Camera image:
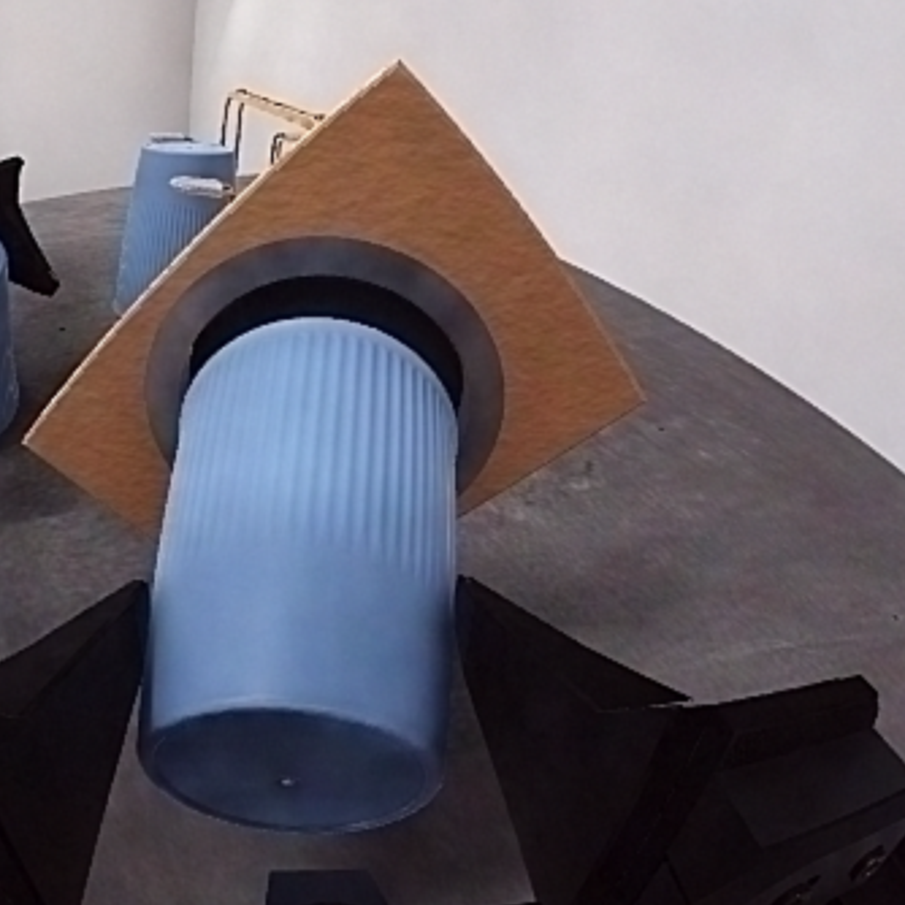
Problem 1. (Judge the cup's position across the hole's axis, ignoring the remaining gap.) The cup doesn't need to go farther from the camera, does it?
No, it doesn't.
